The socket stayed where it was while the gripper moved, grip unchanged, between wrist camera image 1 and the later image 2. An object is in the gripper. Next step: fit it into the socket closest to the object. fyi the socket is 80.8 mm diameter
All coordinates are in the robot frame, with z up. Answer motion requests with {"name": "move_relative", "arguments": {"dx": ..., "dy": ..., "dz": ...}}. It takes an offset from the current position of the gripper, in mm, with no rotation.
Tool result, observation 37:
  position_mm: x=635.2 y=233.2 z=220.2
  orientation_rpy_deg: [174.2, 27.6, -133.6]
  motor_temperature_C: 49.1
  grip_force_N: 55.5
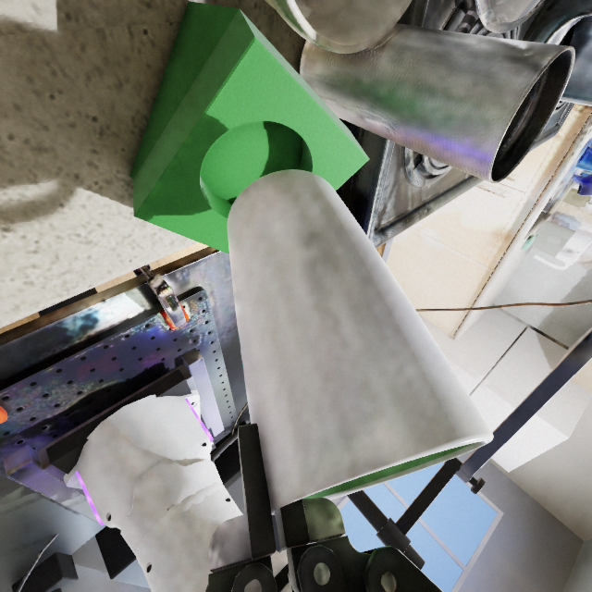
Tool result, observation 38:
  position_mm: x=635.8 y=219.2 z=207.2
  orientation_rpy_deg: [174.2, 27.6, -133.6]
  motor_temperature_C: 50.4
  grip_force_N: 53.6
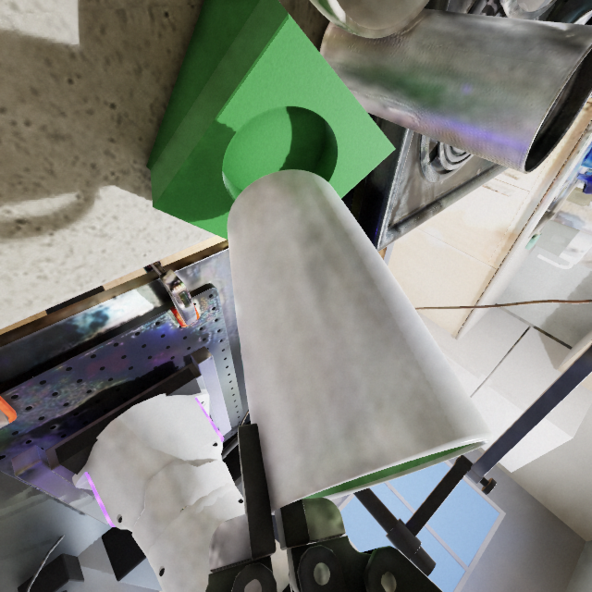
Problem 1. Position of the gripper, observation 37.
x=635.2 y=233.2 z=220.2
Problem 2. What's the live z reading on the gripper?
207.2 mm
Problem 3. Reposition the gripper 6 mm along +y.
{"name": "move_relative", "arguments": {"dx": 0.0, "dy": 6.0, "dz": 0.0}}
